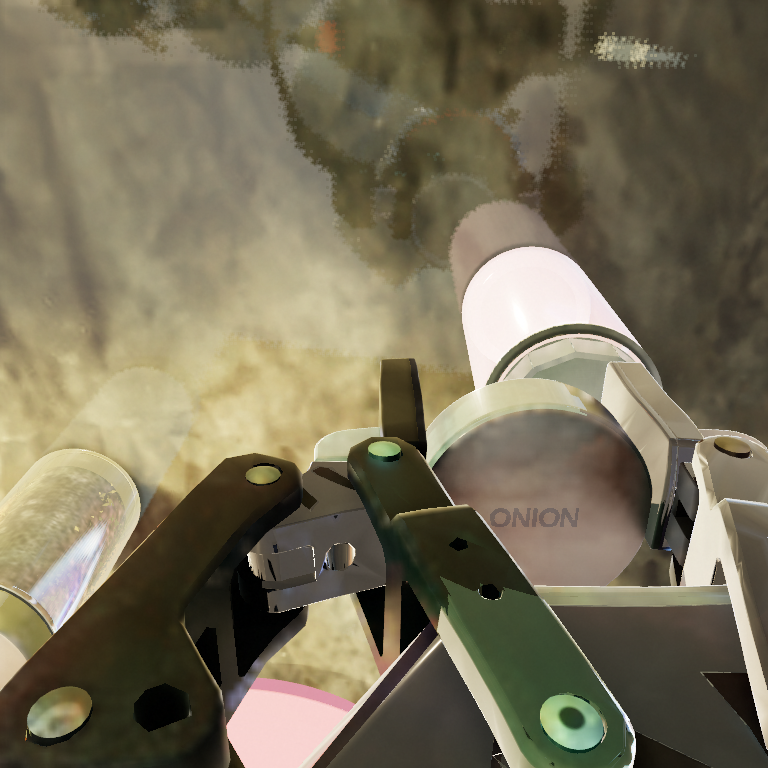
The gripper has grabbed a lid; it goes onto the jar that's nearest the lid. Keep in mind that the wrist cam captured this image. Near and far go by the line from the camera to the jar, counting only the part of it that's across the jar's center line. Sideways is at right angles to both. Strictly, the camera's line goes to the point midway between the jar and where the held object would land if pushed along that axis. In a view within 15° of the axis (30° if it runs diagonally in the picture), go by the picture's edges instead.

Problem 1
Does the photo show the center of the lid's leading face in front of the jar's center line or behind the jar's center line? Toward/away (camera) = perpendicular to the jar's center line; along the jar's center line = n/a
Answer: in front

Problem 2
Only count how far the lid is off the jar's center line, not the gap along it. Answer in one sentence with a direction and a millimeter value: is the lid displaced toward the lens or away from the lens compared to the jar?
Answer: It is displaced 8.8 mm toward the lens.

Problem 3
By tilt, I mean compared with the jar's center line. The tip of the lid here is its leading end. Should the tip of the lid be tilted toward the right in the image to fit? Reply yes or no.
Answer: yes

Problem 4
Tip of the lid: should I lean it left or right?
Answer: Right.

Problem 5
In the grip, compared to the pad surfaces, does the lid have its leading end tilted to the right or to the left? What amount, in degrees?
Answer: 0°

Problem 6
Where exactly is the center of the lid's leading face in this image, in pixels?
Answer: (519, 481)

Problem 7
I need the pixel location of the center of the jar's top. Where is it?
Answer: (580, 428)

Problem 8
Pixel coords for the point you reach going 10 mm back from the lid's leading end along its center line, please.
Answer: (530, 508)

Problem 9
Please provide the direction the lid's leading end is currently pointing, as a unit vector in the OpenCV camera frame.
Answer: [-0.04, -0.38, 0.93]

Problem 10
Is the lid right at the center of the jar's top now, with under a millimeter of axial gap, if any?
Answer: no

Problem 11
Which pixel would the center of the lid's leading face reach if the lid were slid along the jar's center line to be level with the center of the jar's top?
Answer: (503, 417)

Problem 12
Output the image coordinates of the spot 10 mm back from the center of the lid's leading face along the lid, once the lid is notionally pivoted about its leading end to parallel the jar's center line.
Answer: (526, 509)

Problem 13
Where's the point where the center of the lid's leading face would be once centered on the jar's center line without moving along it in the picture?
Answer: (609, 494)
